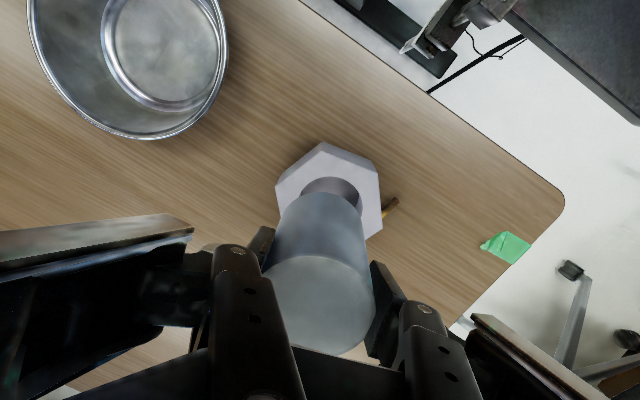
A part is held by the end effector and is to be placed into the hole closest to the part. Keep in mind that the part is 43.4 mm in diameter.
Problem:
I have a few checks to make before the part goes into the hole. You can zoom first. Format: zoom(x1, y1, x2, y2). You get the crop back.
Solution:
zoom(200, 60, 470, 330)
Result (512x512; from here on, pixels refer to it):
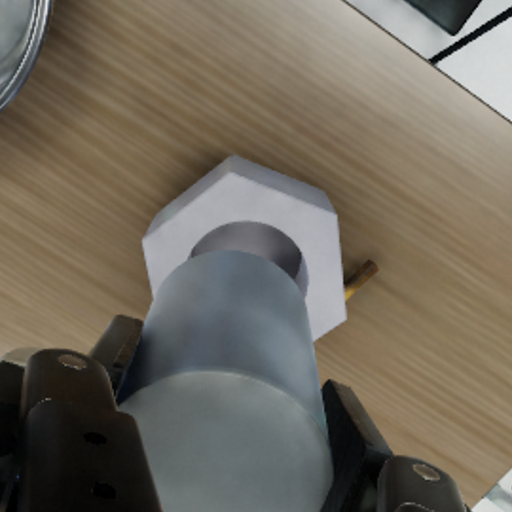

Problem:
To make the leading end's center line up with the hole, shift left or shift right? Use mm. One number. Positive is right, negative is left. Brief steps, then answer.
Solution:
Leading end at (229, 324), hole at (245, 281)
Gap along the axis ≈ 64.8 mm
Pushed straight in, it lands at (234, 251)
Its miss has a component of 12.7 px left
Scale that way ≈ 2.66 px/mm
Offset = 12.7 / 2.66 = 4.8 mm
So: 4.8

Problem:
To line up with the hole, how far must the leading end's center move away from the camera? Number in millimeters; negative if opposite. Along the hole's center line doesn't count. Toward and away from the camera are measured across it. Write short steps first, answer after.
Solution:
Leading end at (229, 324), hole at (245, 281)
Gap along the axis ≈ 64.8 mm
Pushed straight in, it lands at (234, 251)
Its miss has a component of 29.4 px toward the camera
Scale that way ≈ 2.5 px/mm
Offset = 29.4 / 2.5 = 11.8 mm
So: 11.8

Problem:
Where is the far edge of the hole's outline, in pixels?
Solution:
(243, 337)

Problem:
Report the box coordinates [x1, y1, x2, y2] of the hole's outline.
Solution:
[183, 221, 308, 337]

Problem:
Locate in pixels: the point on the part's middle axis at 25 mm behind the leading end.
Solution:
(224, 371)

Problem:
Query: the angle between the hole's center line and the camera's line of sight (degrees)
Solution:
21

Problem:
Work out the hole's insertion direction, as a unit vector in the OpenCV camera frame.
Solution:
[0.03, -0.33, 0.94]

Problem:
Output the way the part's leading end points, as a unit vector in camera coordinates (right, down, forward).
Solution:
[0.05, -0.35, 0.93]
